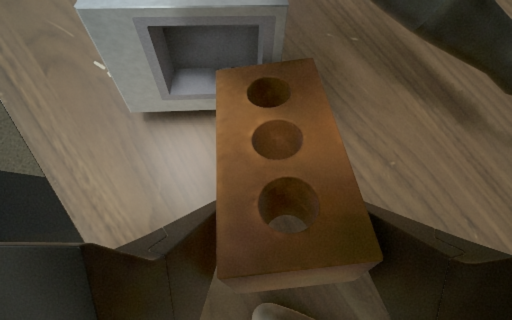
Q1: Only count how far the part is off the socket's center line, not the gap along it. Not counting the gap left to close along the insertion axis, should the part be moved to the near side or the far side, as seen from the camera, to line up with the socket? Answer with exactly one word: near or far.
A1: near
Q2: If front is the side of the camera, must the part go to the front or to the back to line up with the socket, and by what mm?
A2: To the front, 18.2 mm.
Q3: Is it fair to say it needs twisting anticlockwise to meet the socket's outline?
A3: No
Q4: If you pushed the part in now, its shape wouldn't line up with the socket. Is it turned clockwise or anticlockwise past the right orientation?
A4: It's turned anticlockwise past it.
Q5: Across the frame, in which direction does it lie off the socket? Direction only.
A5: right
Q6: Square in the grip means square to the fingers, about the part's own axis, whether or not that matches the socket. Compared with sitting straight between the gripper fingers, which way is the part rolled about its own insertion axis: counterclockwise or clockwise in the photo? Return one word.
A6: counterclockwise
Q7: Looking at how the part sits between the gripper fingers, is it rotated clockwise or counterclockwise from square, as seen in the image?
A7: Counterclockwise
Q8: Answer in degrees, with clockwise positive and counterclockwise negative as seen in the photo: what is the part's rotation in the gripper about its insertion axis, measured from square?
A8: -2°
